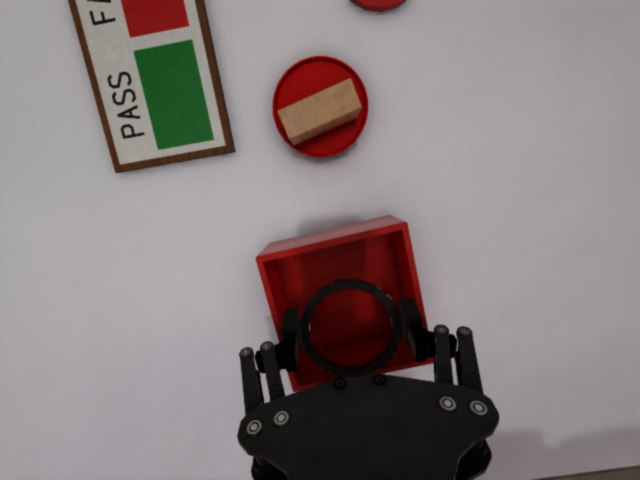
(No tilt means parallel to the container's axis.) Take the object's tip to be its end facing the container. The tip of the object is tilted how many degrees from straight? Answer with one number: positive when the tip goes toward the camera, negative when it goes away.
-4.5°
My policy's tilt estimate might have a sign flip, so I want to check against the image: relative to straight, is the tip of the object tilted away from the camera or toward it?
The tip is tilted away from the camera.
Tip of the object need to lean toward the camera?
Yes
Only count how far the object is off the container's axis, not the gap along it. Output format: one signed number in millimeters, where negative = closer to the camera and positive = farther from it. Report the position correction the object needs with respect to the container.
-4
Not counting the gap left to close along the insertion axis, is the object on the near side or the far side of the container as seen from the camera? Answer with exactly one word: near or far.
far
